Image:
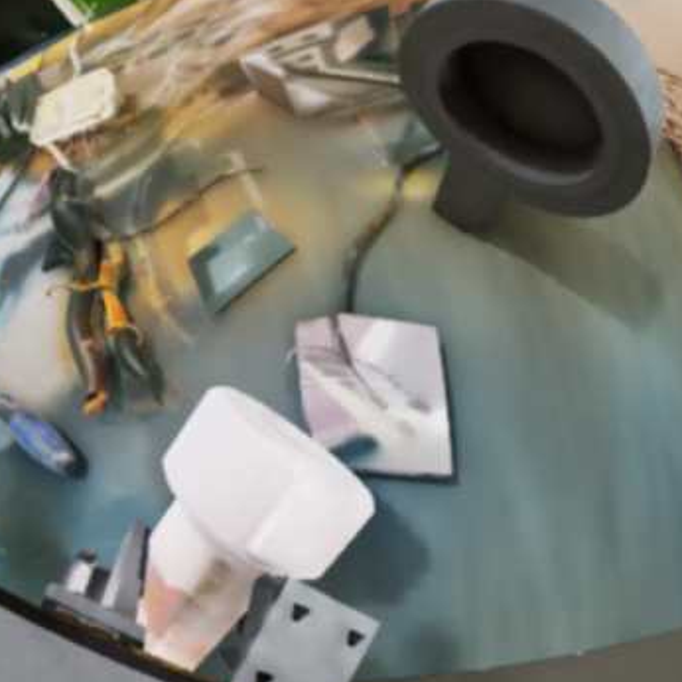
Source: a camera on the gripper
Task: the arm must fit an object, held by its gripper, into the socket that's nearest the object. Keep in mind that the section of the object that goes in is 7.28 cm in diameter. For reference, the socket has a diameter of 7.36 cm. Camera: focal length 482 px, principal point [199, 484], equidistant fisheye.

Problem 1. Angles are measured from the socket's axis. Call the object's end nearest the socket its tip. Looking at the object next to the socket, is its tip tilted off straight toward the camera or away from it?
Its tip is tilted off toward the camera.

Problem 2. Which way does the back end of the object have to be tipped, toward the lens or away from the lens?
Toward the lens

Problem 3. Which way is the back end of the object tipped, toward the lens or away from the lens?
Away from the lens

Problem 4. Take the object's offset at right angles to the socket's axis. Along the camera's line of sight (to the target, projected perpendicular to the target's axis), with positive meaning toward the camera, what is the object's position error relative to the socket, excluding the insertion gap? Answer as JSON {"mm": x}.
{"mm": -16}

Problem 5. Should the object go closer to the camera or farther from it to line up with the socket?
Closer

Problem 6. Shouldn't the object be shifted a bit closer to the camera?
Yes
